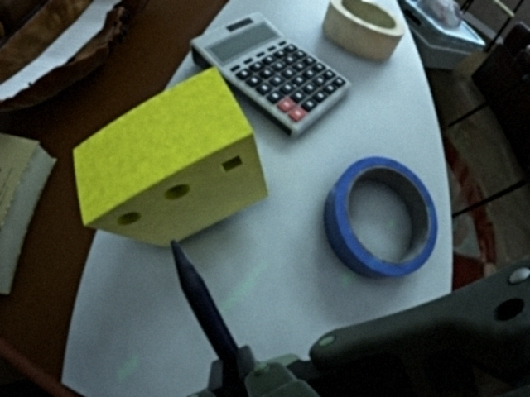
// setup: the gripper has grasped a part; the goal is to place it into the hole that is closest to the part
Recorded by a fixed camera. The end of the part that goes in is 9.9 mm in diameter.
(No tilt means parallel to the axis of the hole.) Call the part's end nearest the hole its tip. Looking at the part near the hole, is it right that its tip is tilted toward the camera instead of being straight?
Yes

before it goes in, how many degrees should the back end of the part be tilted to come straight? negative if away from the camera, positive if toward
+14°

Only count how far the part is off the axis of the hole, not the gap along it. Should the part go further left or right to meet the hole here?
right
